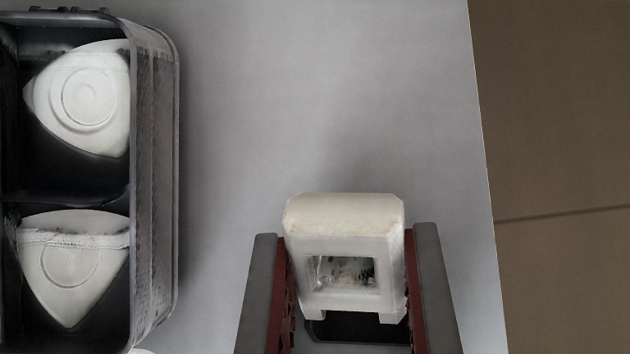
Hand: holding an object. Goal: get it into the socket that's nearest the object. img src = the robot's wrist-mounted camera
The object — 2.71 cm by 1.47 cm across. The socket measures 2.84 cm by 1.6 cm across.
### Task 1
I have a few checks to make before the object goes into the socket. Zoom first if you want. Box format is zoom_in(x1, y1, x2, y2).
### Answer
zoom_in(200, 74, 480, 354)
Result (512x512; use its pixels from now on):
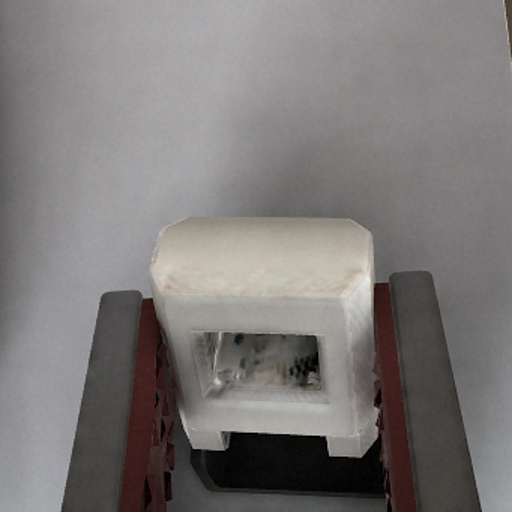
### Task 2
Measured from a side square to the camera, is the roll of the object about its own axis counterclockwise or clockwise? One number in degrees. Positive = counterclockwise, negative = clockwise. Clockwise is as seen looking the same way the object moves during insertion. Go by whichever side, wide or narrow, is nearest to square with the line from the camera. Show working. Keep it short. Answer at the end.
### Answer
Across its leading end, its midline runs from [190, 422] to [377, 431]
Square to the camera, that would run from [189, 439] to [376, 414]
So it's rolled about 13° clockwise
Final answer: -13
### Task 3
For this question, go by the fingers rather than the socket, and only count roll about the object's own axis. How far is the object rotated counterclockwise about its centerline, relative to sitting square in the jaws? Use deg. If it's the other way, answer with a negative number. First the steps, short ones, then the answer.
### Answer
Across its leading end, its midline runs from [190, 422] to [377, 431]
Square in the fingers, that would run from [189, 432] to [377, 421]
So it's rolled about 7° clockwise
Final answer: -7
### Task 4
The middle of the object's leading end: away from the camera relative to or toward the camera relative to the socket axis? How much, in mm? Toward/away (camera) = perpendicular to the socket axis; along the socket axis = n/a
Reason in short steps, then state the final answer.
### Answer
Leading end at [282, 427], socket at [301, 446]
Gap along the axis ≈ 4.3 mm
Pushed straight in, it lands at [281, 448]
Its miss has a component of 2.4 px toward the camera
Scale that way ≈ 5.31 px/mm
Offset = 2.4 / 5.31 = 0.5 mm
Final answer: 0.5 mm toward
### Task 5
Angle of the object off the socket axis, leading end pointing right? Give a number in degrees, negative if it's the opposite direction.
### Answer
6
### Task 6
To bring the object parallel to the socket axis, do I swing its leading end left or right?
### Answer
Left
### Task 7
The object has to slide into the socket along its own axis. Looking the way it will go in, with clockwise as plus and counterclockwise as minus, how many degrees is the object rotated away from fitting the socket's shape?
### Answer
+6°
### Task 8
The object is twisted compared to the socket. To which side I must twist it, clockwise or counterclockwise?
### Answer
Counterclockwise
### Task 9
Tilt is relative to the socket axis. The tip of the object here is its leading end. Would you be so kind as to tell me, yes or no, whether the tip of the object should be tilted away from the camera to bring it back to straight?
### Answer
No
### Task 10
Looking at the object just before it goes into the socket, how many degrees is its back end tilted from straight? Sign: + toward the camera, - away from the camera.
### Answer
+5°
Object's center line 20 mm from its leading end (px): [268, 328]
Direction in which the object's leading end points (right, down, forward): [0.13, 0.77, 0.63]
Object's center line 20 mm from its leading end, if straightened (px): [286, 319]
